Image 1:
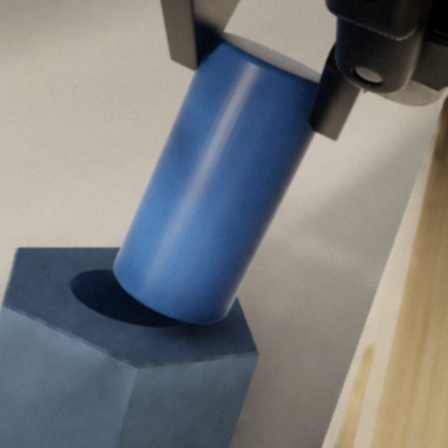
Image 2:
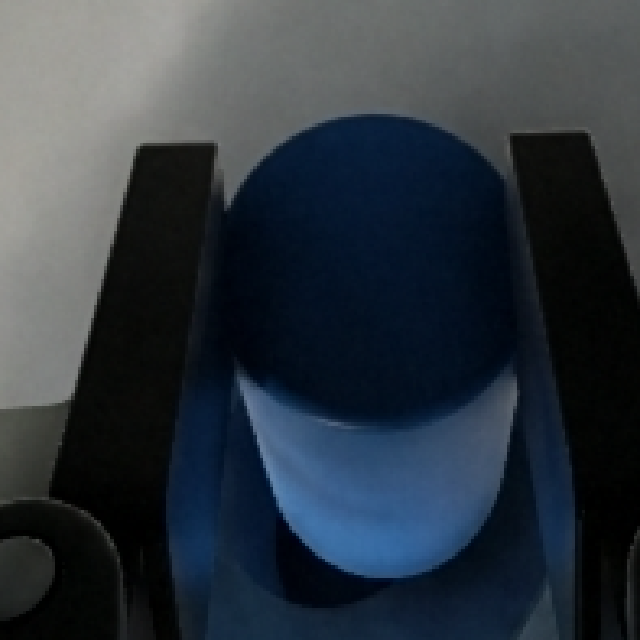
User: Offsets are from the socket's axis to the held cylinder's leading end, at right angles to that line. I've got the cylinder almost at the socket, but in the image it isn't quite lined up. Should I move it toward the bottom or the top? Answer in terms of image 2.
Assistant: bottom
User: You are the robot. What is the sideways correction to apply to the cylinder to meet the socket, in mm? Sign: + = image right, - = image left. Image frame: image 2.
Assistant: -8 mm
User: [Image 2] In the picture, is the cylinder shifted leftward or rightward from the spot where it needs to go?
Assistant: It's shifted rightward.
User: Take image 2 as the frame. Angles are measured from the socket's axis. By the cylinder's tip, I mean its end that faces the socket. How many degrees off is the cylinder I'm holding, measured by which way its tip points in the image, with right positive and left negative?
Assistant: -8°
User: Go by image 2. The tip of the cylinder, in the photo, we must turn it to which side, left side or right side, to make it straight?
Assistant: right
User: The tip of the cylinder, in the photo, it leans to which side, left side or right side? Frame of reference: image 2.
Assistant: left
